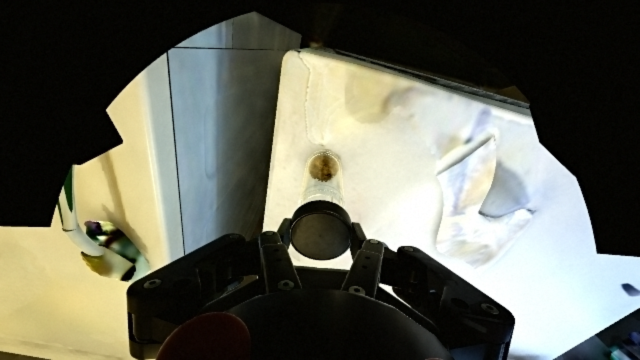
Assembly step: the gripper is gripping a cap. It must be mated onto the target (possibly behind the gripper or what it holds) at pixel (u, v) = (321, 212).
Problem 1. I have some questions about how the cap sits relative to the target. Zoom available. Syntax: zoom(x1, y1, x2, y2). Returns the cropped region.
zoom(280, 160, 390, 270)
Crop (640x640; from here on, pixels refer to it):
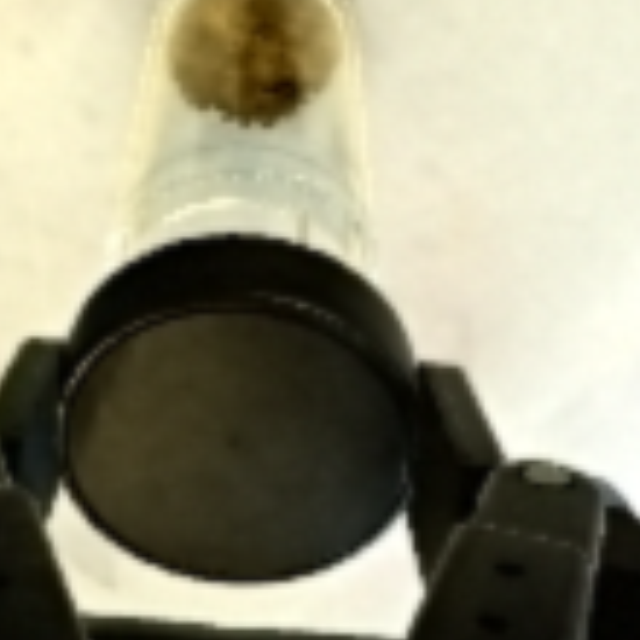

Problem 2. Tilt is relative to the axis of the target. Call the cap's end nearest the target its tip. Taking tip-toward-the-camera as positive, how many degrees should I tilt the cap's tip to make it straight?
3 degrees

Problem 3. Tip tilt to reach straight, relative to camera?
3° toward the camera.

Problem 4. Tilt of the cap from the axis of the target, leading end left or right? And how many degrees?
0 degrees

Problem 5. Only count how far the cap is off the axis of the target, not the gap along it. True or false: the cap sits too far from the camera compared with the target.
False

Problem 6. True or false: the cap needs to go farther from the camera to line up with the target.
True

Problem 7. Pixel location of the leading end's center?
(239, 382)

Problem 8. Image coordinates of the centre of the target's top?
(239, 307)

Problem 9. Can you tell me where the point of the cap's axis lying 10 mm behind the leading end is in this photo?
(236, 429)

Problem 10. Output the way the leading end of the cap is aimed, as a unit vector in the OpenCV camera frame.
[0.04, -0.45, 0.89]

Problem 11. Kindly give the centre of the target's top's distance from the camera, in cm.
22.1 cm

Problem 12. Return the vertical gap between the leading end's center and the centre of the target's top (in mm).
31.7

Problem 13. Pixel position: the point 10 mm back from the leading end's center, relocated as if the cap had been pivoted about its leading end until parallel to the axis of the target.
(235, 432)

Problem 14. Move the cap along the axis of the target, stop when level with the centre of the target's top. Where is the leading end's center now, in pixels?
(249, 251)
